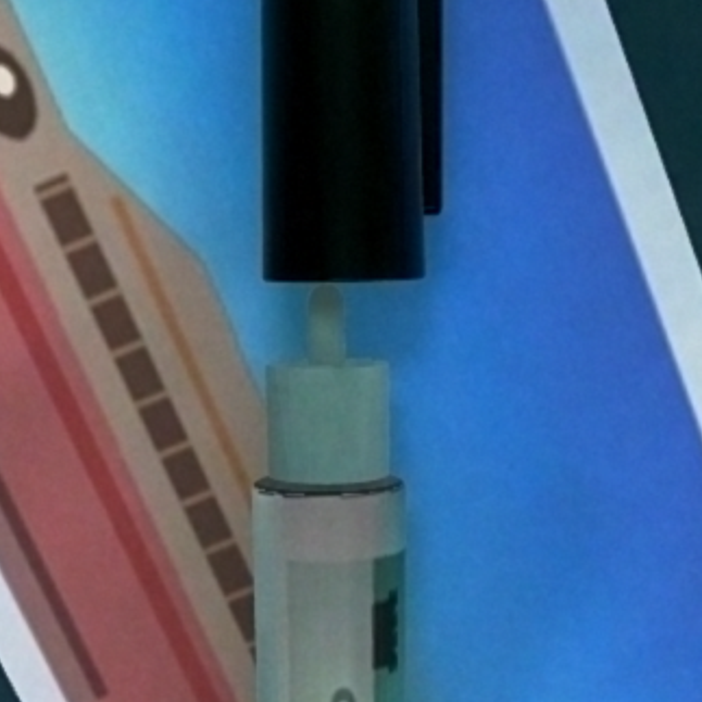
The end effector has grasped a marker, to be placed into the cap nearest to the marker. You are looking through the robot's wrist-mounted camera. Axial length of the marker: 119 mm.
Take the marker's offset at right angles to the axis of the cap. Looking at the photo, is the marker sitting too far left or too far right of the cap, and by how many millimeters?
Too far left, 1.8 mm
